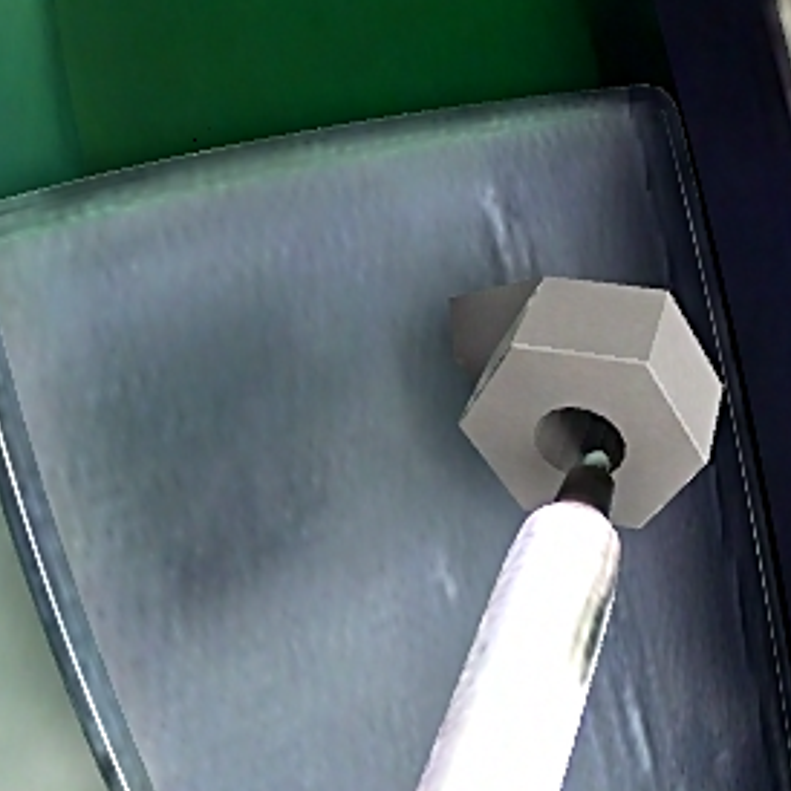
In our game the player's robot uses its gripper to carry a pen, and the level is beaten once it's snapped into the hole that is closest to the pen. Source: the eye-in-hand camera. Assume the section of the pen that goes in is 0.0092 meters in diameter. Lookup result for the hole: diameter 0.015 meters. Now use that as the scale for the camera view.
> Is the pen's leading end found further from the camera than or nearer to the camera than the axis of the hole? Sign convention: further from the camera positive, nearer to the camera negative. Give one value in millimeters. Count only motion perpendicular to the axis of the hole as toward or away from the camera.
+1
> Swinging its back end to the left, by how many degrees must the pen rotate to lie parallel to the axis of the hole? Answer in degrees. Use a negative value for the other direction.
+0.3
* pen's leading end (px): (599, 454)
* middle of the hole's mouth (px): (579, 443)
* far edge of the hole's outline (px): (569, 475)
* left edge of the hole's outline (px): (534, 428)
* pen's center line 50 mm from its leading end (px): (514, 715)
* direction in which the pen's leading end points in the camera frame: [0.27, -0.67, 0.70]
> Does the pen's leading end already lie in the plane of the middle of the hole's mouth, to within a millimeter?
yes
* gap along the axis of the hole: 0 mm
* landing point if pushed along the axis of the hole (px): (599, 454)
